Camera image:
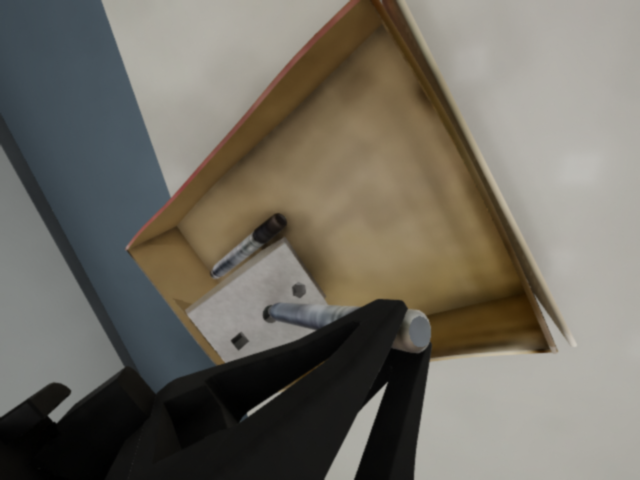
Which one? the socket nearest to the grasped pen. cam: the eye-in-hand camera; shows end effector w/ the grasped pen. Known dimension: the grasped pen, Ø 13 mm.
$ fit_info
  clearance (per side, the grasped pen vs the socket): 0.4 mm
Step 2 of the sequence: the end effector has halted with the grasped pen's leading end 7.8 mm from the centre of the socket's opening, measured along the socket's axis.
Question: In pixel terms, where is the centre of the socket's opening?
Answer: [271, 313]
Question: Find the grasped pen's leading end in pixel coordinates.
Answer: [272, 310]
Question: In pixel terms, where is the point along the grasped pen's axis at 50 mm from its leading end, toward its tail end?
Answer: [297, 314]
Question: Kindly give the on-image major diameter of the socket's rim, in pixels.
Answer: 19 px
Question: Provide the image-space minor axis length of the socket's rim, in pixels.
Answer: 17 px
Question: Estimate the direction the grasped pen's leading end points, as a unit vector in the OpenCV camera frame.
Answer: [-0.46, 0.17, 0.87]
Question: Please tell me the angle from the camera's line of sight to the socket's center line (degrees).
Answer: 18.0°
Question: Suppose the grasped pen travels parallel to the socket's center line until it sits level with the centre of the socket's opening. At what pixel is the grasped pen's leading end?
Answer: [269, 310]
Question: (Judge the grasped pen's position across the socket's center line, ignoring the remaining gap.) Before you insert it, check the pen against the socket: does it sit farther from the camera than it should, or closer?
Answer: Closer
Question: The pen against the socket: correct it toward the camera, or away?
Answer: away
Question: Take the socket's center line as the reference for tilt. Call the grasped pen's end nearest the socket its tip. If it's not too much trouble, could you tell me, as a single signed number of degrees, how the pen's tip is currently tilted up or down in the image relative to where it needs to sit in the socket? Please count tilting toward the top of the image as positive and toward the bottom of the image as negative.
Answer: -1.6°
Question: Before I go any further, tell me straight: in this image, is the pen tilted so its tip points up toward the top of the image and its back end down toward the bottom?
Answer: No
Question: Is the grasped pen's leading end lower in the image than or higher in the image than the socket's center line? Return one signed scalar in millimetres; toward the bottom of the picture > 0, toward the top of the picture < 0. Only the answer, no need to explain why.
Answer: -2.4
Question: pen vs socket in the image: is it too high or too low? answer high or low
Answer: high
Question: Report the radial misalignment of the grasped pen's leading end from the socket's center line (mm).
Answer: 3.5 mm
